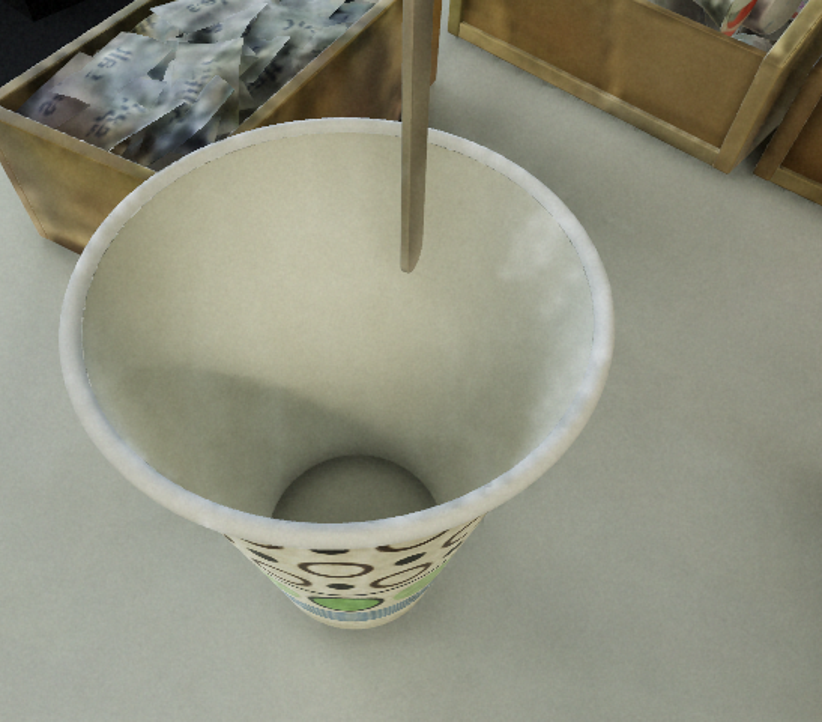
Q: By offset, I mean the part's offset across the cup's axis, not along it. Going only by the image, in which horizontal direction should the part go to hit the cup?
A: Leftward
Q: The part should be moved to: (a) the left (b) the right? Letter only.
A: a
